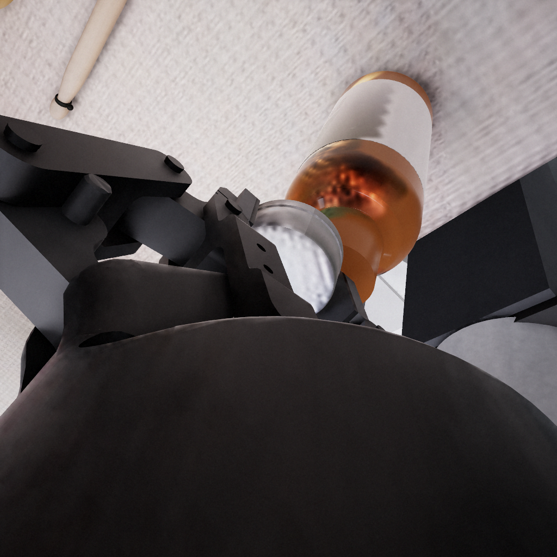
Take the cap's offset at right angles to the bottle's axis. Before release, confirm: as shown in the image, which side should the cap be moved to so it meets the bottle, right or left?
Right
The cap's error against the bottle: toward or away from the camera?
Toward
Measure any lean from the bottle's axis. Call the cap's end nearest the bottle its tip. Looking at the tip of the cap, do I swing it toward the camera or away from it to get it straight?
Toward
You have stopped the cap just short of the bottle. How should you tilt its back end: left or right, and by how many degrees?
Left, 2°
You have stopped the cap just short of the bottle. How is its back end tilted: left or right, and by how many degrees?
Right, 2°
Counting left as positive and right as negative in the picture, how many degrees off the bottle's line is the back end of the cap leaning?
-2°
